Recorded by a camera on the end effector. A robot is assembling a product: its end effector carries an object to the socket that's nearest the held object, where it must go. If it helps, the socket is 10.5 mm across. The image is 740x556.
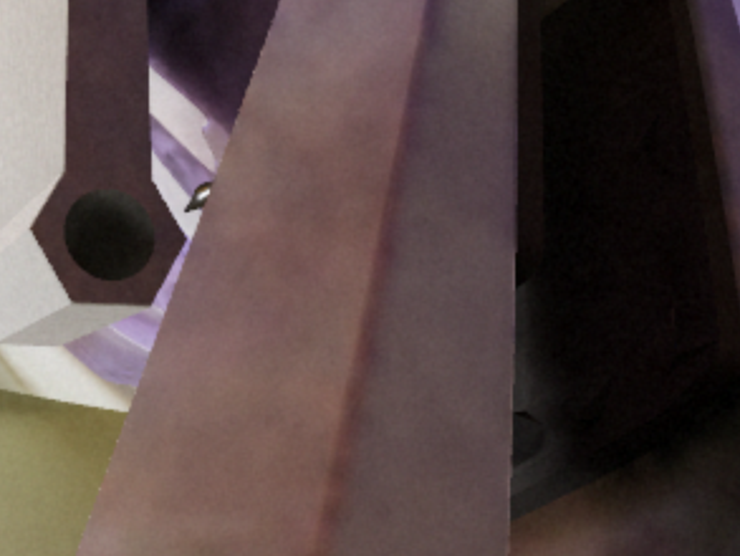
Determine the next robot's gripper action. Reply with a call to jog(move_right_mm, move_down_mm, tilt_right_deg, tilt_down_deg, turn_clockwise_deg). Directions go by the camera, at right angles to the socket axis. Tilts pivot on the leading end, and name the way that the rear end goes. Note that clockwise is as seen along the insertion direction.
jog(-7.7, 3.3, -5, 7, 0)
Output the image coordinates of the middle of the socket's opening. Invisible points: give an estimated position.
[109, 234]
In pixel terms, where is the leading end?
[184, 211]
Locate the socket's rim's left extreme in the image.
[63, 226]
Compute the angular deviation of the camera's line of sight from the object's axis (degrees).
31.8
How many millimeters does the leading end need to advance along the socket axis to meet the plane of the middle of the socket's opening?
2.8 mm
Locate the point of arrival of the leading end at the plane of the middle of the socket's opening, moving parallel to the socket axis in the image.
[176, 216]
